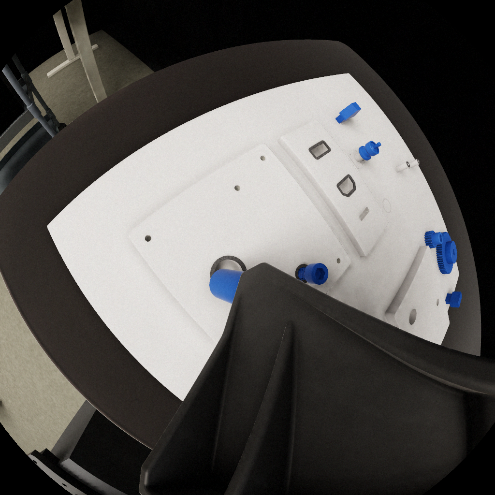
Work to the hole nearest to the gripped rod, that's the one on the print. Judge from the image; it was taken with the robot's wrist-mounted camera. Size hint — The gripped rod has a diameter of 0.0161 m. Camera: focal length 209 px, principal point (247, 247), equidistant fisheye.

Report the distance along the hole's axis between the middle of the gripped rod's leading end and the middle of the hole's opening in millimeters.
Unclear when looking along the axis: about 2 to 15 mm. A look from the side would help.
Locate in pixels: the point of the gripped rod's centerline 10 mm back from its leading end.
(232, 286)
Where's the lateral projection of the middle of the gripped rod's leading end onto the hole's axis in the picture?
(232, 274)
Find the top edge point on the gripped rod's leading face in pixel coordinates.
(223, 268)
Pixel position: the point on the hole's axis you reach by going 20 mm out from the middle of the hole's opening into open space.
(236, 275)
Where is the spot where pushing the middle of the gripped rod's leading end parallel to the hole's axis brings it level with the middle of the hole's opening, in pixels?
(220, 282)
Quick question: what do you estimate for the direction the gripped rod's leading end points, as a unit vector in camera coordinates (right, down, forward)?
[-0.58, 0.01, 0.81]
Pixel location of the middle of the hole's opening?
(229, 274)
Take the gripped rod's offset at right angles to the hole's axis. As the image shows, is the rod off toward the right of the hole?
No
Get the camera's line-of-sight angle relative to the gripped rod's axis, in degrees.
30.3
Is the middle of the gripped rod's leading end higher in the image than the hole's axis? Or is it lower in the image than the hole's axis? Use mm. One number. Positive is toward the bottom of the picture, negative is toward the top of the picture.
4.7
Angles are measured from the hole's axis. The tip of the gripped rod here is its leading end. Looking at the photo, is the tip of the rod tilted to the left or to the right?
To the left.
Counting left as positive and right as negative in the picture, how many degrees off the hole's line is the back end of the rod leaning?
-20.0°
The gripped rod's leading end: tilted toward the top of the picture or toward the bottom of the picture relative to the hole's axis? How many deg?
4.4° up
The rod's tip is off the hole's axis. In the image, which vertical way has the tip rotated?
Up
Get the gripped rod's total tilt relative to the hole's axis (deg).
20.5
